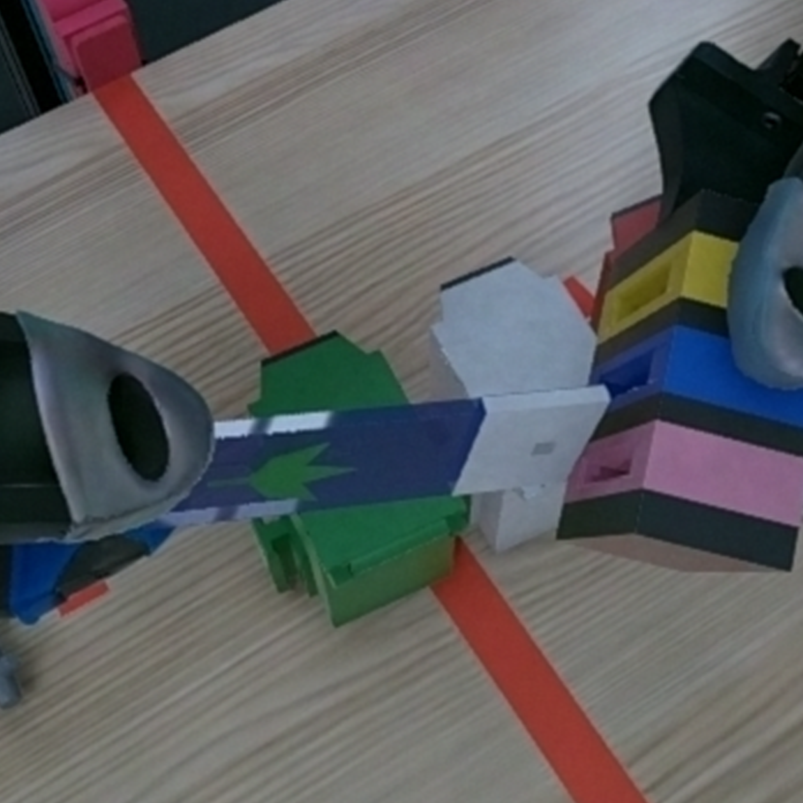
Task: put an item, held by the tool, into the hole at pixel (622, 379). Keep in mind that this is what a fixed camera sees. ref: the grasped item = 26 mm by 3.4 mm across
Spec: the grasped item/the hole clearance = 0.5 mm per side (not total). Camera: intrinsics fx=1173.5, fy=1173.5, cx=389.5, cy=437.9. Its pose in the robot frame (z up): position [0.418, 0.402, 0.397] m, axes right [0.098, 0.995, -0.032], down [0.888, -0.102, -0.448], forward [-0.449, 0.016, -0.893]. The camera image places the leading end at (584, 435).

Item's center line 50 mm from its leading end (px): (304, 465)
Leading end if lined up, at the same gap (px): (593, 372)
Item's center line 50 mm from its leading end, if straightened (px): (306, 364)
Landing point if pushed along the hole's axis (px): (614, 443)
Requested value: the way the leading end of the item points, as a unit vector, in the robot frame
[-0.11, 0.97, -0.23]
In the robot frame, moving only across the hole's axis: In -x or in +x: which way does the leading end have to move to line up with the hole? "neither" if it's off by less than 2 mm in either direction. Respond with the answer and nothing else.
-x
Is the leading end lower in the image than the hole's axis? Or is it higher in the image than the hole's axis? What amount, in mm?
Lower, 11.2 mm
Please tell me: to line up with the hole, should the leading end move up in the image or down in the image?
Up
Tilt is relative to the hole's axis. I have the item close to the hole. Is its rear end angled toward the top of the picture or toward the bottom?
Bottom
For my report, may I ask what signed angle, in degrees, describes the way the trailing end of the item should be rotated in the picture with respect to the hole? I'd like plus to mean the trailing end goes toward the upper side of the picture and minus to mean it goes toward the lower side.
+18°
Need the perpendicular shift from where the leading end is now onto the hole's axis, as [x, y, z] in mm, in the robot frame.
[-11.8, 3.5, 1.0]
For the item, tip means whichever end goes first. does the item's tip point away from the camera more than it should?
yes
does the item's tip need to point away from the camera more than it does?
no
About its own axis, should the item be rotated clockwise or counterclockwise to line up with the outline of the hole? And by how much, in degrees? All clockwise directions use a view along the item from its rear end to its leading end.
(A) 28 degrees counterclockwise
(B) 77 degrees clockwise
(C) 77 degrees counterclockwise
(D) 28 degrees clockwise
D
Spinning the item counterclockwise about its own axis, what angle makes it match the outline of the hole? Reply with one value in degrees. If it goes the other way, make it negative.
-28
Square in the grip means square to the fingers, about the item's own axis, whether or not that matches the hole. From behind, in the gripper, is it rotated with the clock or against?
against
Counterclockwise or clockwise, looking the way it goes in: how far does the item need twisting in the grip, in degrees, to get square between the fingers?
clockwise, 14 degrees
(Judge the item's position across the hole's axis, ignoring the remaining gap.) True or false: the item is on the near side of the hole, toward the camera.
True
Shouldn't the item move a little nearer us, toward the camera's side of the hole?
No
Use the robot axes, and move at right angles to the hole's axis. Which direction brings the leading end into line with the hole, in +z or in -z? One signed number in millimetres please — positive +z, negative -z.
+1.0
